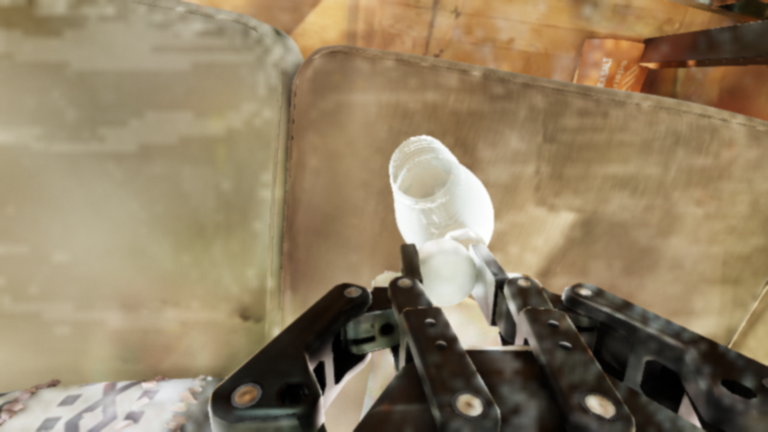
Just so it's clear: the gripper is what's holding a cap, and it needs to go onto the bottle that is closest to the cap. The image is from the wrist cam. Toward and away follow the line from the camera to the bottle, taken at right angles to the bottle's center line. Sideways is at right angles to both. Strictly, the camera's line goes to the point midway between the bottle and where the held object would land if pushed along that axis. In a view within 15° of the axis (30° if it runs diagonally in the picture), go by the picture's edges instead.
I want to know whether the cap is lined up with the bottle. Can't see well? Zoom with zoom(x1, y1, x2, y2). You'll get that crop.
zoom(340, 190, 520, 370)
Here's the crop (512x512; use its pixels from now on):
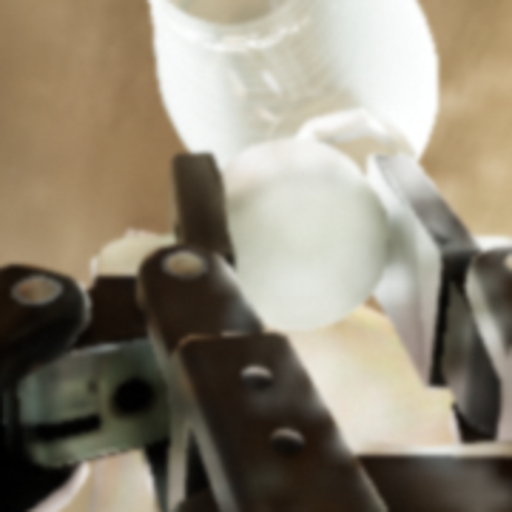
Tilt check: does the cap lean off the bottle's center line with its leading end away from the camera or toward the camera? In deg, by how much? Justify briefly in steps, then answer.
Leading end at (287, 220)
10 mm back along its center line: (298, 245)
If it were straight, that would be at (297, 251)
The difference has a component of 5.6 px toward the camera
At about 5.38 px/mm, that's 5.6 / 5.38 = 1.0 mm
Its rear end leans asin(1.0 / 10) = 6° that way, so its leading end points away from the camera
So: Away, 6 deg
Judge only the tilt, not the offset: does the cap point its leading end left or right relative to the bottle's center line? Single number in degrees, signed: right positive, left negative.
-3
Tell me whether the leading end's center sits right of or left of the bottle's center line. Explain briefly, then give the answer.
Leading end at (287, 220), bottle at (355, 190)
Gap along the axis ≈ 7.7 mm
Pushed straight on, it lands at (280, 197)
Its miss has a component of 72.3 px left
Scale that way ≈ 5.72 px/mm
Offset = 72.3 / 5.72 = 12.6 mm
So: Left
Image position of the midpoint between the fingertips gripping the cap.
(285, 206)
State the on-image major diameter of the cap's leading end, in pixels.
176 px
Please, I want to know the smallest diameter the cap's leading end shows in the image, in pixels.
160 px
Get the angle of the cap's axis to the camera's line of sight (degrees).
25 deg
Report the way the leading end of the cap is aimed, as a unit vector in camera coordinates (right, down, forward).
[-0.02, -0.26, 0.97]
